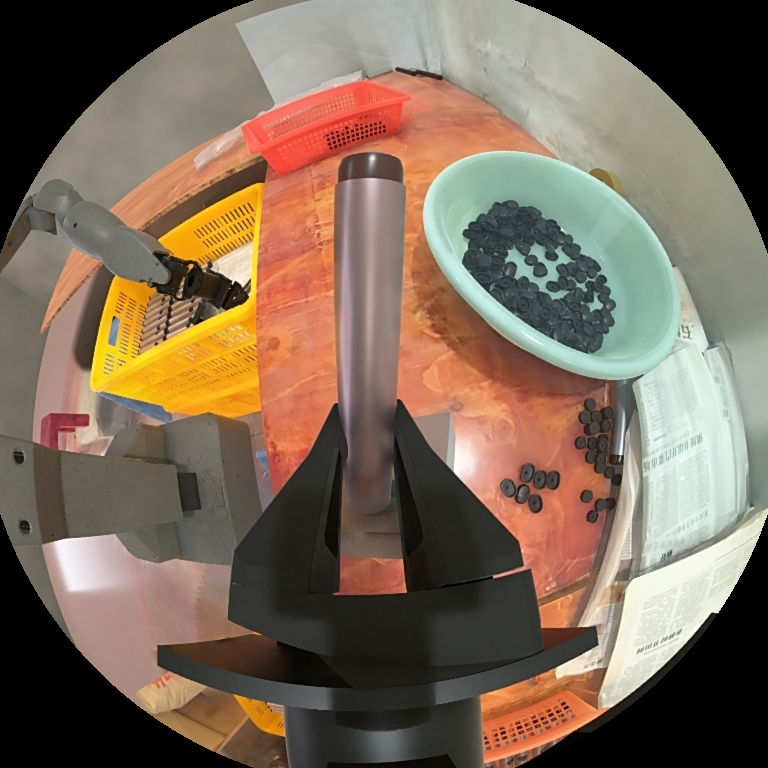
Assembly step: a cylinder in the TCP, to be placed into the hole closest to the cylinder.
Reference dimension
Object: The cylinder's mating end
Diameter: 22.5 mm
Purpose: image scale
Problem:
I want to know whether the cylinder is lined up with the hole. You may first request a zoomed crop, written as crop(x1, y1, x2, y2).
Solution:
crop(280, 370, 490, 580)
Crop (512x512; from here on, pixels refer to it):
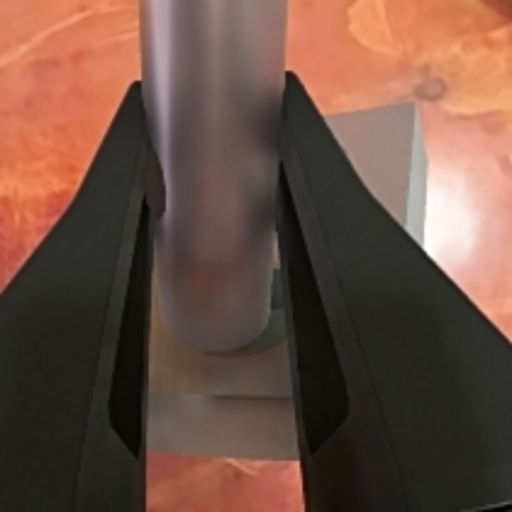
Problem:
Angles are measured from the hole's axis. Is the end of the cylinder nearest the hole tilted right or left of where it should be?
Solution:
left
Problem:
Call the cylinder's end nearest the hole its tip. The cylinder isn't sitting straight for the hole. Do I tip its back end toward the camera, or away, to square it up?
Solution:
Away
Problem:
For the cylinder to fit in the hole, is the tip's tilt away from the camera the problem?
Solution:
Yes
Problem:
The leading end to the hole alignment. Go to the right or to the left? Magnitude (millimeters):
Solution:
6.5 mm right
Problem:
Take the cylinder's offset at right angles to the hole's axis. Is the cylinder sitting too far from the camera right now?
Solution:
No
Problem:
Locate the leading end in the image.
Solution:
[215, 308]
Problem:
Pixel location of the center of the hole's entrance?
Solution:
[247, 307]
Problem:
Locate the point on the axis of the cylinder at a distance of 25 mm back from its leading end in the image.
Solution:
[214, 221]
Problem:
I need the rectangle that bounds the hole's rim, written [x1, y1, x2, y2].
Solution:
[191, 268, 305, 350]
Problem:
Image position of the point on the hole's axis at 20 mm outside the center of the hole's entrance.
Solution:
[218, 237]
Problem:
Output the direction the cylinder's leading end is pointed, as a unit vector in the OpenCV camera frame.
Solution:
[-0.03, 0.89, 0.45]
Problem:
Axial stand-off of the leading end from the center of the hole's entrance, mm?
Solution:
6.1 mm
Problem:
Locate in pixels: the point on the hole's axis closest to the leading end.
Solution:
[239, 286]
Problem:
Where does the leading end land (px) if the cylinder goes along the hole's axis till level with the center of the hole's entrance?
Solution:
[224, 328]
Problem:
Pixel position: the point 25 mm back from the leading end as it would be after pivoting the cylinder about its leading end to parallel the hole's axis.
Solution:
[173, 215]
